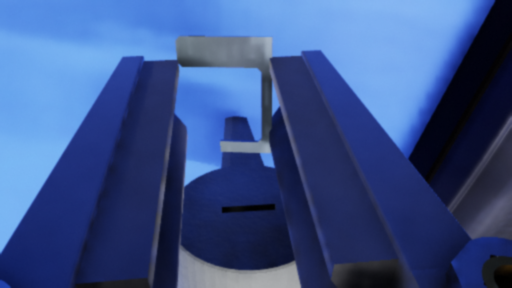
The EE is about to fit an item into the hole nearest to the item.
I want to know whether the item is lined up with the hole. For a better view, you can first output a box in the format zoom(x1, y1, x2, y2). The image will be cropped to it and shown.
zoom(110, 30, 360, 280)
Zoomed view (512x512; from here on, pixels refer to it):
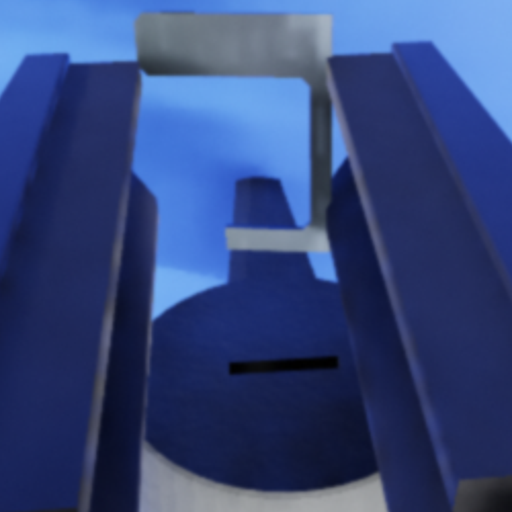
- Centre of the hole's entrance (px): (284, 365)
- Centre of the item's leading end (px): (278, 249)
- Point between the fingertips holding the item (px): (238, 148)
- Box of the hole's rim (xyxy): [229, 356, 341, 374]
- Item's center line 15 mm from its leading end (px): (276, 135)
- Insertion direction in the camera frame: [-0.01, 0.86, 0.51]
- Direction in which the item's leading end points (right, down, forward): [0.01, 0.89, 0.45]
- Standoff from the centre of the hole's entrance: 14.8 mm
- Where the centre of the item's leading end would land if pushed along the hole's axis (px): (278, 342)
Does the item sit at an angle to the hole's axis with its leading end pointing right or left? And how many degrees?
1° right
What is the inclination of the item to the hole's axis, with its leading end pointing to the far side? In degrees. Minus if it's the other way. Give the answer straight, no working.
-4
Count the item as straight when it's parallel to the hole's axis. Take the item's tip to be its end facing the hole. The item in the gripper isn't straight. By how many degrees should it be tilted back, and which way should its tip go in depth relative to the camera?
4°, tip away from the camera
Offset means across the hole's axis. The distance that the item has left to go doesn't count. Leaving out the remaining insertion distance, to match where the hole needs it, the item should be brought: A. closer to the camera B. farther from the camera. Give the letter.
A
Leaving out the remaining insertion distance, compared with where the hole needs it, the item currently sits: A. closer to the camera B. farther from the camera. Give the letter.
B
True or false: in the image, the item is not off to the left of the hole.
False
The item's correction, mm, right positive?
0.8 mm
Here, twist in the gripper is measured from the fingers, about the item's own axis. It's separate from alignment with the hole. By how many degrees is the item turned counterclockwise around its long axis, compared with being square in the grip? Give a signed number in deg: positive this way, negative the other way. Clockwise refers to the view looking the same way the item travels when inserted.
-11
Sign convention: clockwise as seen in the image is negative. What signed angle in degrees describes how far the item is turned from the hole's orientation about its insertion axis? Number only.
-11
